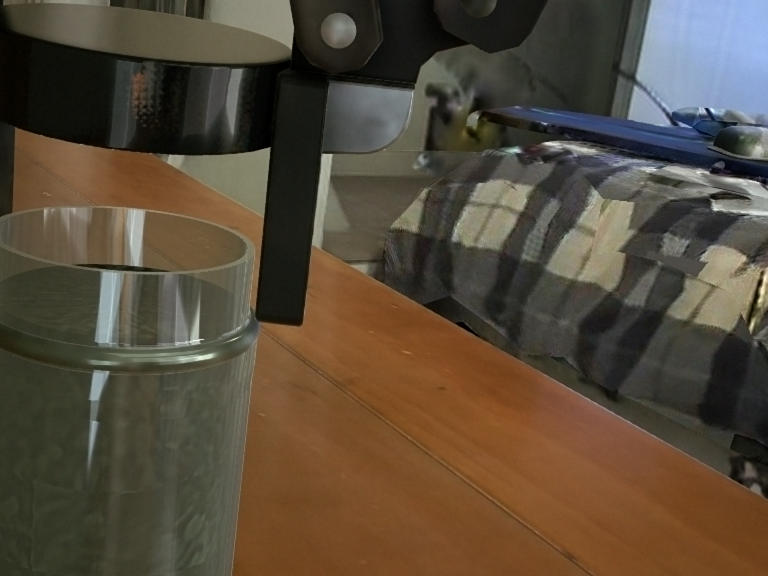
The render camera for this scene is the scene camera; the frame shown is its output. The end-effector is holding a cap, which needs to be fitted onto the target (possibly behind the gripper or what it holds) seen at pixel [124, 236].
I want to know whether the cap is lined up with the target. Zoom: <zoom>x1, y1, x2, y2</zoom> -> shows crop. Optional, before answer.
<zoom>0, 0, 430, 430</zoom>
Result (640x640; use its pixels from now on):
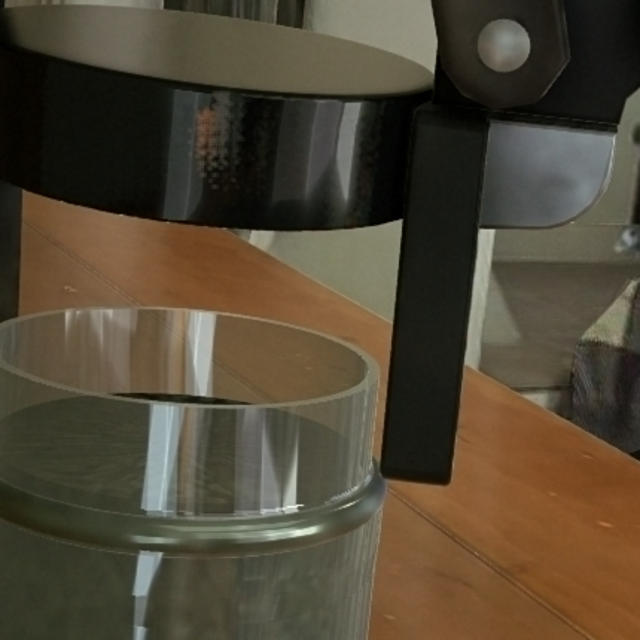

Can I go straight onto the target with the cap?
Not yet. Swing the cap's top 4° to the far side, pivoting on its bottom. Then guide it straight on.

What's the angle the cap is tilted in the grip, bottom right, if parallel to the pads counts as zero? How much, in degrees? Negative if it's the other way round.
-1

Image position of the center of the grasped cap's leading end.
[203, 170]

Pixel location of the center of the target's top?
[185, 352]

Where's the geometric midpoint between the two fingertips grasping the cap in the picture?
[187, 434]

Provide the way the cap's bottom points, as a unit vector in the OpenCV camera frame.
[-0.15, 0.93, 0.34]

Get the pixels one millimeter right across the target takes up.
10.0

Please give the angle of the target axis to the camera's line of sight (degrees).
76

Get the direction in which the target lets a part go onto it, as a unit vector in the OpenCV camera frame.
[-0.12, 0.95, 0.27]

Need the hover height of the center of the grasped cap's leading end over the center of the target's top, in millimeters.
18.9

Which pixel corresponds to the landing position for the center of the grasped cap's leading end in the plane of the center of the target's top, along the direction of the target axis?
[190, 354]

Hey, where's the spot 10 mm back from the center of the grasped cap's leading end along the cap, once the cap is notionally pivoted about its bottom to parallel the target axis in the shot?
[209, 69]
